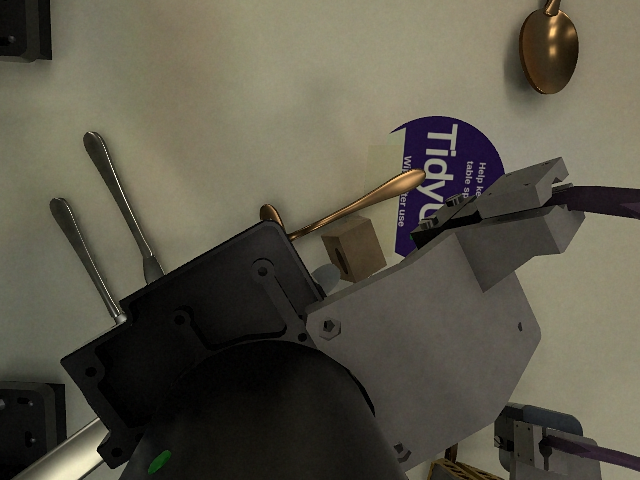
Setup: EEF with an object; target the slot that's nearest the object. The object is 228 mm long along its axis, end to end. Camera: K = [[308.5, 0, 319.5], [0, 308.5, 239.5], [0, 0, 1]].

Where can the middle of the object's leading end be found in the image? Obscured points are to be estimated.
[337, 269]
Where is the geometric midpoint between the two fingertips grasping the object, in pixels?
[266, 319]
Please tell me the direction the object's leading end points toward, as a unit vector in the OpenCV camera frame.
[0.75, -0.49, 0.45]
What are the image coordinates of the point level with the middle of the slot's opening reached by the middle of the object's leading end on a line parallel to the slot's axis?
[349, 262]
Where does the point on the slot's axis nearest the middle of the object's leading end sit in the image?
[330, 267]
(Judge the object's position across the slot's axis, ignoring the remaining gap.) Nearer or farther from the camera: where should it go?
farther
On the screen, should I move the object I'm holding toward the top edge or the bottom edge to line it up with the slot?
top
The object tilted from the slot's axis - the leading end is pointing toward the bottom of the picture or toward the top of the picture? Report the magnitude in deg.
6 degrees up
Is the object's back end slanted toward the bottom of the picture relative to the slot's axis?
yes
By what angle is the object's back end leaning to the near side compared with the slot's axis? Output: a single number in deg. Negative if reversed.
3
